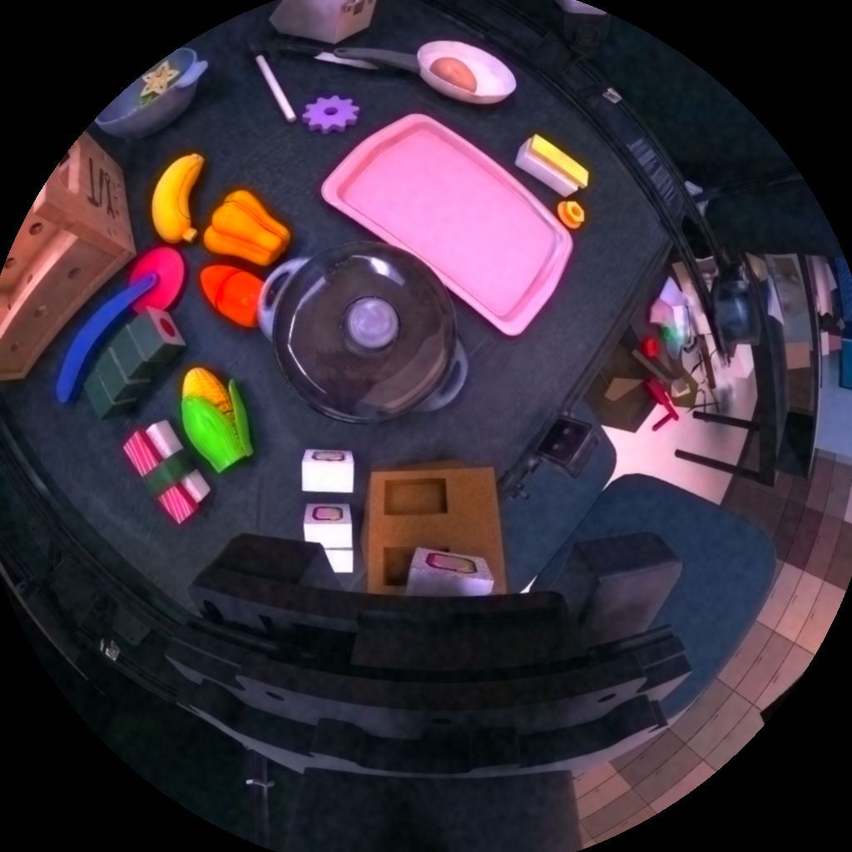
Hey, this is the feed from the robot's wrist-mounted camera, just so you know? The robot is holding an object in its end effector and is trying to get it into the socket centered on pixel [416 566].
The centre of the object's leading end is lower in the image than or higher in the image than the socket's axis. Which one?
lower
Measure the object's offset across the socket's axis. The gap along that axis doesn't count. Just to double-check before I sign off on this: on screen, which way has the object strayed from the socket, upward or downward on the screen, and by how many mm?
Downward, 3.8 mm
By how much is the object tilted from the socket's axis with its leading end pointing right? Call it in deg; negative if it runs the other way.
1
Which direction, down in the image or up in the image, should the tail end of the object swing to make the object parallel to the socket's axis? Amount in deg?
up, 24 deg
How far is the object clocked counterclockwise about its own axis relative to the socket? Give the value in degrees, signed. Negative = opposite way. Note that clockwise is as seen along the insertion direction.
-13
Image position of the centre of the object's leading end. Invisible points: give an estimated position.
(446, 570)
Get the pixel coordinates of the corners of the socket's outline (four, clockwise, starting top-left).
(383, 546), (449, 544), (451, 584), (383, 586)
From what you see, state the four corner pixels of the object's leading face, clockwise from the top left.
(416, 547), (483, 558), (475, 592), (410, 582)
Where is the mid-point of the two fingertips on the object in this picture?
(441, 594)
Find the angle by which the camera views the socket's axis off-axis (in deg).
7 deg
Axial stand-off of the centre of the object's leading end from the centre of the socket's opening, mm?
Can't tell exactly from nearly end-on: roughly 0 to 15 mm. A side view would settle it.
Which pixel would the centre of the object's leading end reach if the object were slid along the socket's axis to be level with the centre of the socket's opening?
(446, 572)
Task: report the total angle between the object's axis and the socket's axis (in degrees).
24 deg
